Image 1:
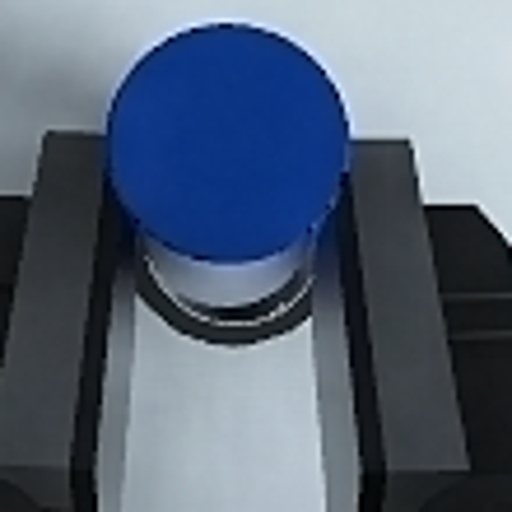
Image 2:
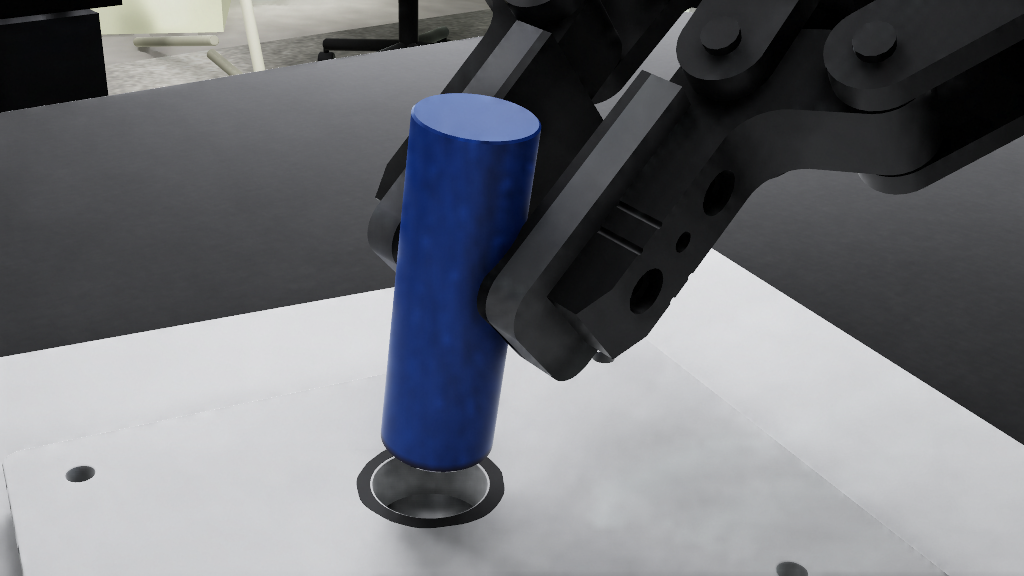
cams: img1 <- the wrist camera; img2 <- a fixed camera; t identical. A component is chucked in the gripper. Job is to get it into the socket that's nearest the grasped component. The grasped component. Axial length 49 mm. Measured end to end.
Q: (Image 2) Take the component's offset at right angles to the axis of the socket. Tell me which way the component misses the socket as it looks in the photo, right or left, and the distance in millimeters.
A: Right, 1 millimeter
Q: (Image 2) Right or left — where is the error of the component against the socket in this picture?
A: Right
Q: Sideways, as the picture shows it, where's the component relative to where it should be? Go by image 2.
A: Too far right
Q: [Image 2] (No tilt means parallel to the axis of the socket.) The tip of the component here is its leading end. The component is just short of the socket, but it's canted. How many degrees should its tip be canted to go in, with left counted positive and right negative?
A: -5.4°
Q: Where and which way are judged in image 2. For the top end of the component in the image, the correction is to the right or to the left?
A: left
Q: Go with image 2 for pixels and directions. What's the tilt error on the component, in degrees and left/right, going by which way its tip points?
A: 5.4° left
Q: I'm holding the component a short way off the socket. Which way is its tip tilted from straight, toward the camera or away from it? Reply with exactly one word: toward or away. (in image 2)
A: away
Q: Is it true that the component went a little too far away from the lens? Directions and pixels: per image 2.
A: No
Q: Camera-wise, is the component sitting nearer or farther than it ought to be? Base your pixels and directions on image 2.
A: nearer
